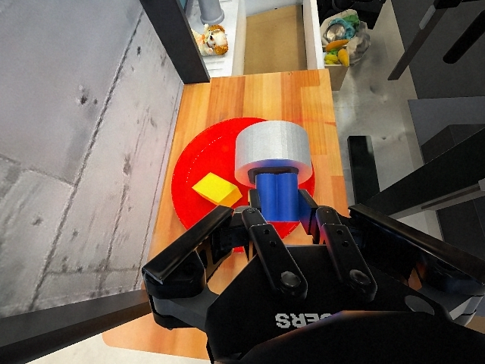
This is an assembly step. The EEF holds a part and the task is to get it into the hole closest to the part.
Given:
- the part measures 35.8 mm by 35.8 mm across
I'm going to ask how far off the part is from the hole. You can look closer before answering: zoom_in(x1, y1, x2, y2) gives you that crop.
zoom_in(220, 140, 320, 240)
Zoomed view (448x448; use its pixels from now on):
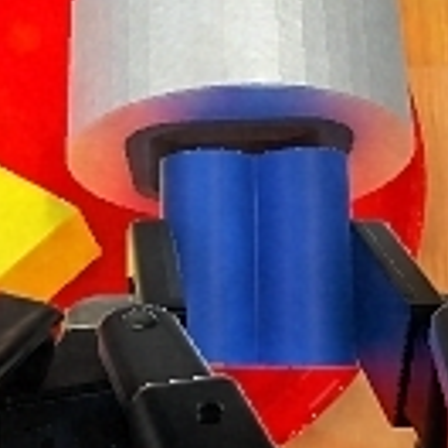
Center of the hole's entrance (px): [236, 165]
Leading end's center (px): [250, 169]
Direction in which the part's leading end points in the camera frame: [0.01, -0.98, 0.20]
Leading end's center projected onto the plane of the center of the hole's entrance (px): [249, 148]

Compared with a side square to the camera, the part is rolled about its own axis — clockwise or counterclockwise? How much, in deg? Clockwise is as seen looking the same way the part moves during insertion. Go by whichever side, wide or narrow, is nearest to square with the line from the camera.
Clockwise, 4°

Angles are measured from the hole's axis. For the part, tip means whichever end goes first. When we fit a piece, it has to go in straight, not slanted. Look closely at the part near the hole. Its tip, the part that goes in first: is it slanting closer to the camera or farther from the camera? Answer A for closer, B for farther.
A

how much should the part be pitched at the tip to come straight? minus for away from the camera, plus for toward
-9°

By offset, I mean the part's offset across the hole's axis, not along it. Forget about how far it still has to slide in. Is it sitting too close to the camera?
Yes

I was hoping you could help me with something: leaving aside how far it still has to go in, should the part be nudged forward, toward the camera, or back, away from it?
back

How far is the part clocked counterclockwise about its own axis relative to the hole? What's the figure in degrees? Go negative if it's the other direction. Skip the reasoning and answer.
-1
